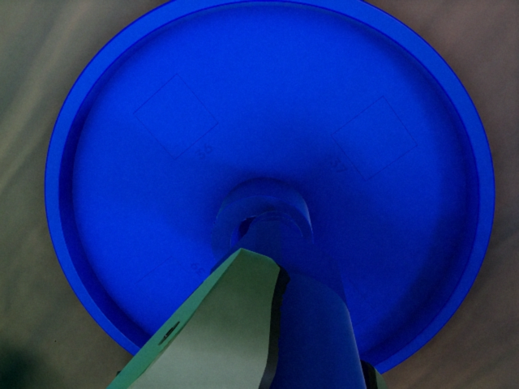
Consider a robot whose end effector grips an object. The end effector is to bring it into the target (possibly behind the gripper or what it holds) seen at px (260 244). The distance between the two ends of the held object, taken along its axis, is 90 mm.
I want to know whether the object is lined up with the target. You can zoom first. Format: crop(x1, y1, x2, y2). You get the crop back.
crop(160, 79, 470, 389)
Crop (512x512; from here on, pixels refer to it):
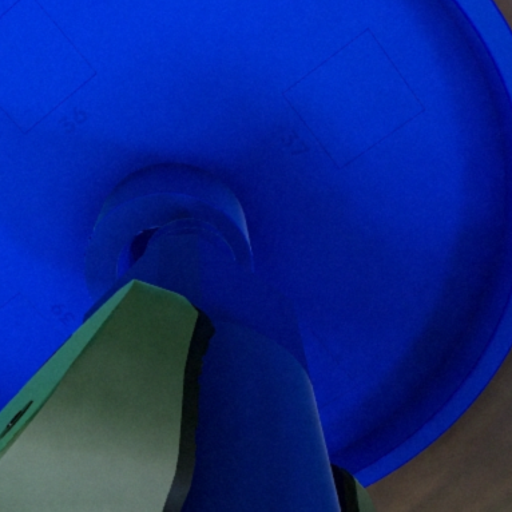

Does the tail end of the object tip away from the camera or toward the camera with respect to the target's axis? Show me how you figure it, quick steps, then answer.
If it were straight, the object would be seen about 24° from end-on
It's seen about 35° from end-on
Its tail end leans 35 - 24 = 11° away from the camera, so its leading end points toward the camera
Answer: Away

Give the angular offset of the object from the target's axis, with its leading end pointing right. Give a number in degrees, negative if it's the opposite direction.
-2

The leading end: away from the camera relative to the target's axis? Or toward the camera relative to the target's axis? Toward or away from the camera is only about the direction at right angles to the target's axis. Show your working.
Leading end at (189,245), target at (166,273)
Gap along the axis ≈ 5.2 mm
Pushed straight in, it lands at (189,237)
Its miss has a component of 38.1 px toward the camera
Scale that way ≈ 3.61 px/mm
Offset = 38.1 / 3.61 = 10.6 mm
Answer: Toward
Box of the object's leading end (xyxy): [152, 215, 225, 274]
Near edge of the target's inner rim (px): (169,226)
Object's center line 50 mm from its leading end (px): (191,414)
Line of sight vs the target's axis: 27 degrees
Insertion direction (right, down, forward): [0.05, -0.33, 0.94]
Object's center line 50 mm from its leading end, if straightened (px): (184,368)
